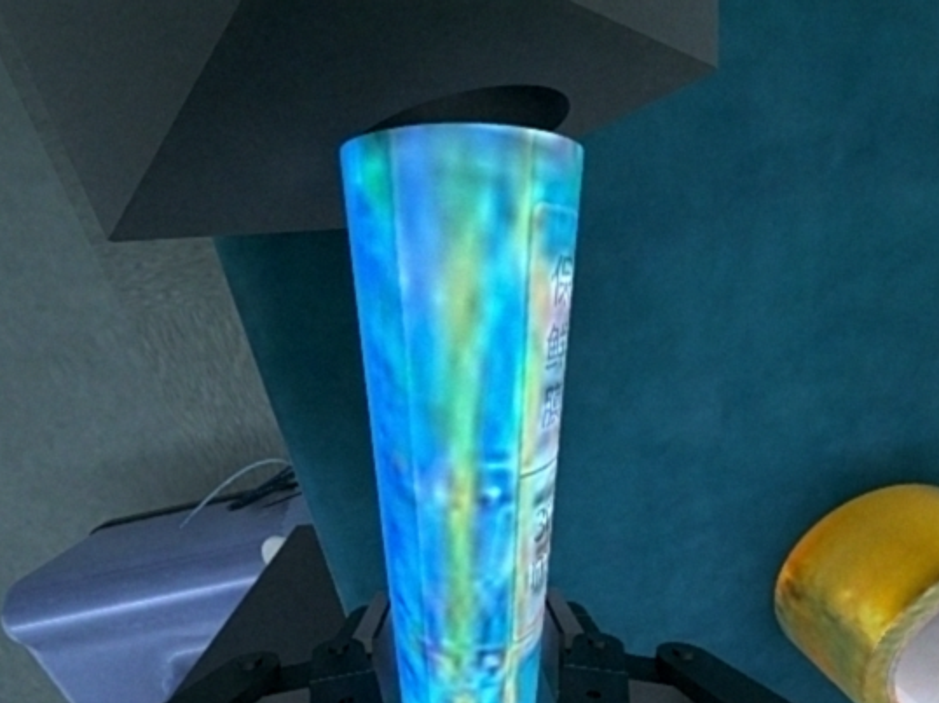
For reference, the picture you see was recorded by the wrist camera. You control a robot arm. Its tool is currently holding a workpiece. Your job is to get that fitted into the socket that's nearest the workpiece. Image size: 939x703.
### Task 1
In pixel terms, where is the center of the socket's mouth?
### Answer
[454, 143]
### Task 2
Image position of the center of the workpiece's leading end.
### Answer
[462, 154]
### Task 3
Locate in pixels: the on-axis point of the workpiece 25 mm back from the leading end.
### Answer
[464, 295]
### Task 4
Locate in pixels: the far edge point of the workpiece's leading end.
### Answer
[466, 176]
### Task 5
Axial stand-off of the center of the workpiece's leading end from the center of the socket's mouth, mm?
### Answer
4 mm
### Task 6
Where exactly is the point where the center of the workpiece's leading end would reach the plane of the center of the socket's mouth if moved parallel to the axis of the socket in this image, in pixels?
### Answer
[457, 126]
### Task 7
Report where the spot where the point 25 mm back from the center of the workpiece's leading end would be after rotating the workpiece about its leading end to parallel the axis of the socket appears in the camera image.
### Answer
[487, 292]
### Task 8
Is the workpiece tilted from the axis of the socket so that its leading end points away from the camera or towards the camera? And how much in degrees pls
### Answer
3° towards
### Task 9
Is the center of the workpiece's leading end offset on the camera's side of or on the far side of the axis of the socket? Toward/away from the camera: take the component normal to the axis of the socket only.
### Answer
camera's side
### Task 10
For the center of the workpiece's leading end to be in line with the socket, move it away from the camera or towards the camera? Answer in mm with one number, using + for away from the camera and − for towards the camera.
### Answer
9
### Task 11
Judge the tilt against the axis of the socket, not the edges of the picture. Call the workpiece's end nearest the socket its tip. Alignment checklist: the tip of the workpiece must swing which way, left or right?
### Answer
left
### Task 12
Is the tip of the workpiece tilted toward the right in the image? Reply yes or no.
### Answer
yes
